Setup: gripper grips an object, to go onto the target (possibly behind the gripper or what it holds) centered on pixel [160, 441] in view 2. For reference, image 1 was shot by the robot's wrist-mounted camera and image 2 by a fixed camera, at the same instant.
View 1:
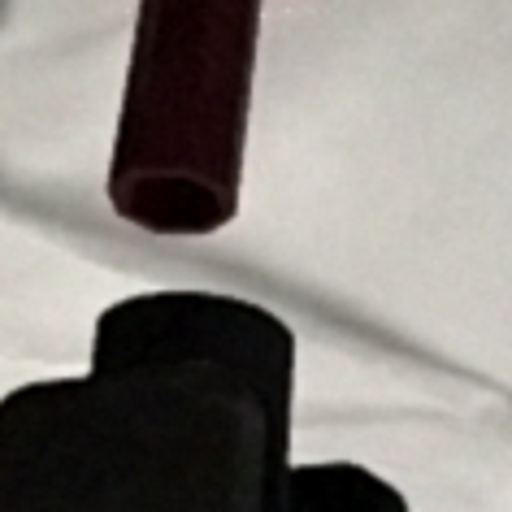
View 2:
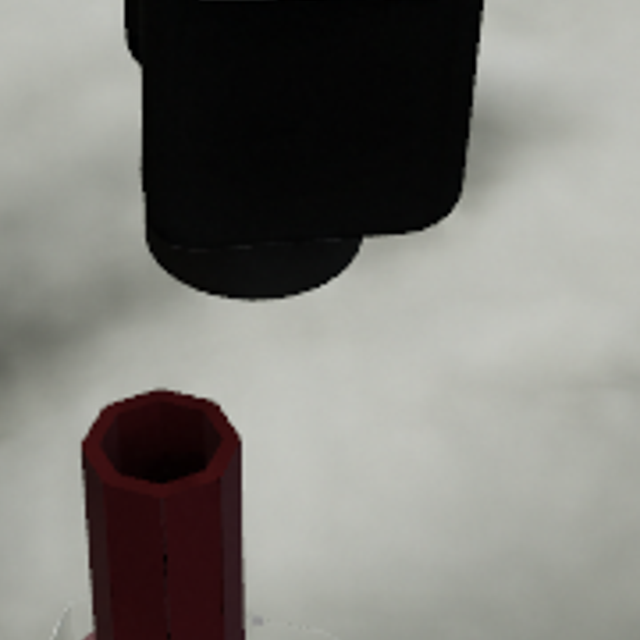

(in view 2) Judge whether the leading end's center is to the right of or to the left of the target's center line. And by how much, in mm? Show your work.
Leading end at (254, 231), target at (160, 441)
Gap along the axis ≈ 17.6 mm
Pushed straight on, it lands at (256, 401)
Its miss has a component of 96.6 px to the right
Scale that way ≈ 12.42 px/mm
Offset = 96.6 / 12.42 = 7.8 mm
So: 7.8 mm right

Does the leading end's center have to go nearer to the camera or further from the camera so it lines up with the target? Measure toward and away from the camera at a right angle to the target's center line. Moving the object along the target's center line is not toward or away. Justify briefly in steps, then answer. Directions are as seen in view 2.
View 2: leading end at (254, 231), target at (160, 441)
View 1: leading end at (195, 335), target at (171, 202)
Let g be the gap along the axis, d the offset away from view 2's camera, and s the offset to the right in view 2
s ≈ 7.8 mm
In view 2 it looks 15.8 mm out along the axis: 0.73 g + 0.68 d - 0.02 s = 15.8
In view 1 it looks 10.8 mm out along the axis: 0.85 g - 0.41 d - 0.31 s = 10.8
Solving: g = 17.7 mm, d = 4.5 mm
So: Nearer
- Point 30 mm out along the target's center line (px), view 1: (129, 498)
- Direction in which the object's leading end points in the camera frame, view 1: [0.04, -0.74, 0.67]
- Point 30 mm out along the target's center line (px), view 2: (146, 138)
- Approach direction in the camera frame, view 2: [-0.02, 0.78, 0.63]
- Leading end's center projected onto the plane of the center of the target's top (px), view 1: (217, 161)

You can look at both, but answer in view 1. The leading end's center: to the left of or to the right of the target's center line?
Right
